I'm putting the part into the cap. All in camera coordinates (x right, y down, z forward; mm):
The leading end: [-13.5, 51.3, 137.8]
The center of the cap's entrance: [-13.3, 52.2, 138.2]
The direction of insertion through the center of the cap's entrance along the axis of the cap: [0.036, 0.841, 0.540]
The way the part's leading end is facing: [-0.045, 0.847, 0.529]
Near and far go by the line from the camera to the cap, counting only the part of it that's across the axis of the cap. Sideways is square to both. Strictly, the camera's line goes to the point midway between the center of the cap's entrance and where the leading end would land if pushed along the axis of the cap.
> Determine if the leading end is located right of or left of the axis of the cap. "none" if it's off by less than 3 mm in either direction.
none
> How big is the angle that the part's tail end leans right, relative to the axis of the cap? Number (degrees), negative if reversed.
5
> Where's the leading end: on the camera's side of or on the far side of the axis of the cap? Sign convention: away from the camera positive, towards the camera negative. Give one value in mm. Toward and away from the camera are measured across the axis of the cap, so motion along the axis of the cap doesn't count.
0
